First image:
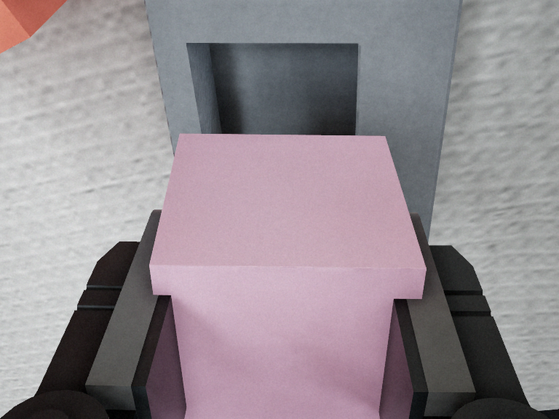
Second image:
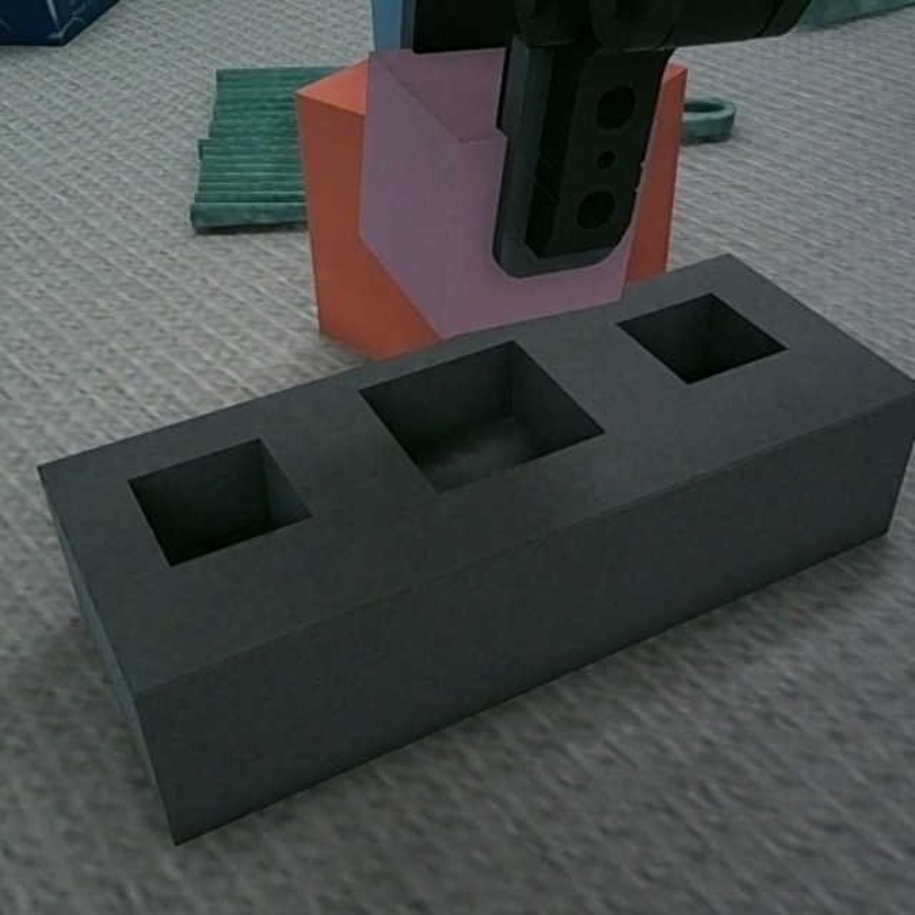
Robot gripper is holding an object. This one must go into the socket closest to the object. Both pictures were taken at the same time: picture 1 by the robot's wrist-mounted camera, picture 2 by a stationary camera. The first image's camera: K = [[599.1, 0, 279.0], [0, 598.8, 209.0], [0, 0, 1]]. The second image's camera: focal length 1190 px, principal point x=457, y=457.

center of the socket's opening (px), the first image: x=277, y=119
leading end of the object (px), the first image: x=284, y=219
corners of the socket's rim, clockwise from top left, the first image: x=186, y=42, x=362, y=40, x=356, y=185, x=208, y=184
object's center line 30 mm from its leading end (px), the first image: x=281, y=339
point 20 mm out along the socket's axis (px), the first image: x=269, y=170
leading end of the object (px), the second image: x=487, y=267
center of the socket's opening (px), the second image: x=479, y=410
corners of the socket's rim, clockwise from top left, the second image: x=354, y=390, x=513, y=339, x=610, y=432, x=438, y=494
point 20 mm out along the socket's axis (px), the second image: x=479, y=325
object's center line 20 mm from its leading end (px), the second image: x=500, y=163
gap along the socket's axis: 34.9 mm
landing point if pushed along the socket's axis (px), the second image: x=486, y=423
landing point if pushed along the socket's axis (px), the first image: x=296, y=122

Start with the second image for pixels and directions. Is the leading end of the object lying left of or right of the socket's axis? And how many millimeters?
right, 1.5 mm

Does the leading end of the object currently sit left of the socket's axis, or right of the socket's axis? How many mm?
right, 1.5 mm

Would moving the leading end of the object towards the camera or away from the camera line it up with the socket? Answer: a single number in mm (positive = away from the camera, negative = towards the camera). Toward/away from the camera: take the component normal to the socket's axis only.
+4.1

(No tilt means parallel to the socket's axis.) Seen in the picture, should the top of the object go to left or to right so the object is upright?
left

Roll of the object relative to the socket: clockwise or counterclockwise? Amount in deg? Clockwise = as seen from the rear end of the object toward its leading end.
clockwise, 2°

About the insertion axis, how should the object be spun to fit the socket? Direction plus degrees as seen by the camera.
CCW 2°
